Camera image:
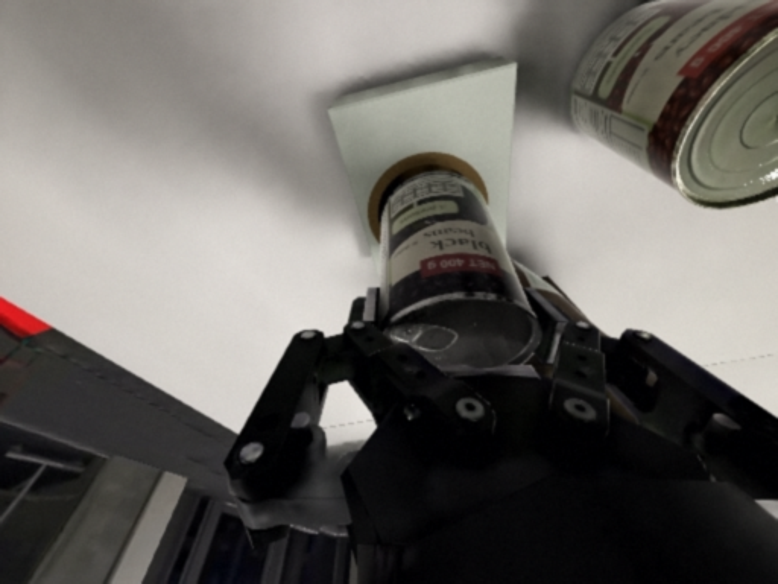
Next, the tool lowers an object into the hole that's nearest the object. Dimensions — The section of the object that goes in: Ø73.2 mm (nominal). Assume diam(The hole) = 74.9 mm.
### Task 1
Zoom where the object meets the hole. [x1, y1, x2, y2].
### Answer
[290, 120, 580, 410]
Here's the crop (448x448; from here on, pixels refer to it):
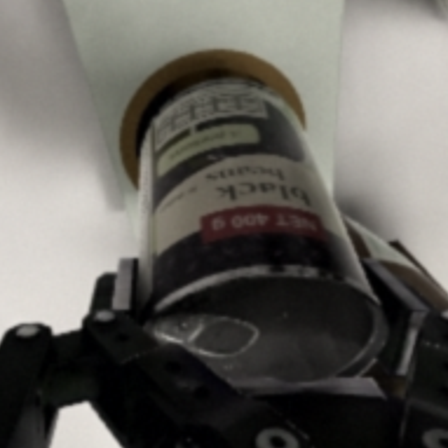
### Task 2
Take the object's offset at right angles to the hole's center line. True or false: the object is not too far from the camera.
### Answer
True
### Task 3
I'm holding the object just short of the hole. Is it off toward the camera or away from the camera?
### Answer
It's off toward the camera.
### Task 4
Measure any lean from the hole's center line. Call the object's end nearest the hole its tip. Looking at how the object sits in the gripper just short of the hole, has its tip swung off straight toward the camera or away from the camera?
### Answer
Its tip has swung 4.9° toward the camera.
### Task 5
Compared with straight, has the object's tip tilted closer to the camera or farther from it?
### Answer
Closer to the camera.
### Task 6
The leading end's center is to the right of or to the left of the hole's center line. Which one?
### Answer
Right
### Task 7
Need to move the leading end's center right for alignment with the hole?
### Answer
No
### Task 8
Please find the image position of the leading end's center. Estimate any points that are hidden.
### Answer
(220, 154)
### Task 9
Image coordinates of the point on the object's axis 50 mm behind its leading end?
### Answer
(233, 228)
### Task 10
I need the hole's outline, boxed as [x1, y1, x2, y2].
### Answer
[135, 68, 289, 208]
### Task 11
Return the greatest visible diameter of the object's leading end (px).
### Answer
160 px
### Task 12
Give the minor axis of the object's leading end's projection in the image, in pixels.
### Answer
132 px
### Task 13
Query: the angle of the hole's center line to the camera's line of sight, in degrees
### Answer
28.6°
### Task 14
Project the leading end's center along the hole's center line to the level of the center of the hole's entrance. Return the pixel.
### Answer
(217, 137)
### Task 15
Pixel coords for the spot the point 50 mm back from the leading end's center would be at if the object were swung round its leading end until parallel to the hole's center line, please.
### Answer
(232, 220)
